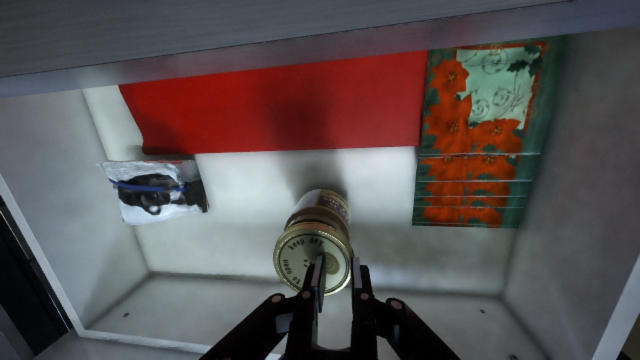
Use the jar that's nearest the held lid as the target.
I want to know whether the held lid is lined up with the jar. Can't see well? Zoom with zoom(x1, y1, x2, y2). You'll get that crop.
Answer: zoom(260, 180, 380, 300)
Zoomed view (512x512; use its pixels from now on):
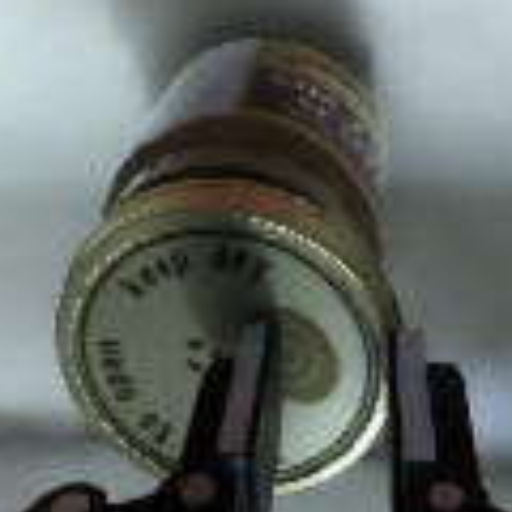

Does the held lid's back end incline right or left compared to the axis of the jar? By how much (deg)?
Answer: 0°

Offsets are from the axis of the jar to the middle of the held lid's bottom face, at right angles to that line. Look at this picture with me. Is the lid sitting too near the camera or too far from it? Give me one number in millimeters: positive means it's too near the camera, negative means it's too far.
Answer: +7 mm

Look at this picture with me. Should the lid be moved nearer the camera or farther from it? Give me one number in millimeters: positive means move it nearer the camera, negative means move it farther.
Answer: -7 mm

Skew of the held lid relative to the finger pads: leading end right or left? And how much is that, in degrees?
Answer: Can't tell exactly from this view: somewhere between 12° left and 18° right. A closer look or another angle would help.
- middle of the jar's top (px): x=226, y=289
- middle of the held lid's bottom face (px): x=229, y=333
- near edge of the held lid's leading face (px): x=271, y=185
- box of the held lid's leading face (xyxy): [64, 177, 405, 471]
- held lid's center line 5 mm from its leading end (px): x=225, y=348
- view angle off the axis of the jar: 37°
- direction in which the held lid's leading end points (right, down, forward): [0.14, -0.29, 0.95]
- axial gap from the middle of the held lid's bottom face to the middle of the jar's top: 23 mm
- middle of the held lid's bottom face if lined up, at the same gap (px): x=207, y=354
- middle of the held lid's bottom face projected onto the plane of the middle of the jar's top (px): x=246, y=269
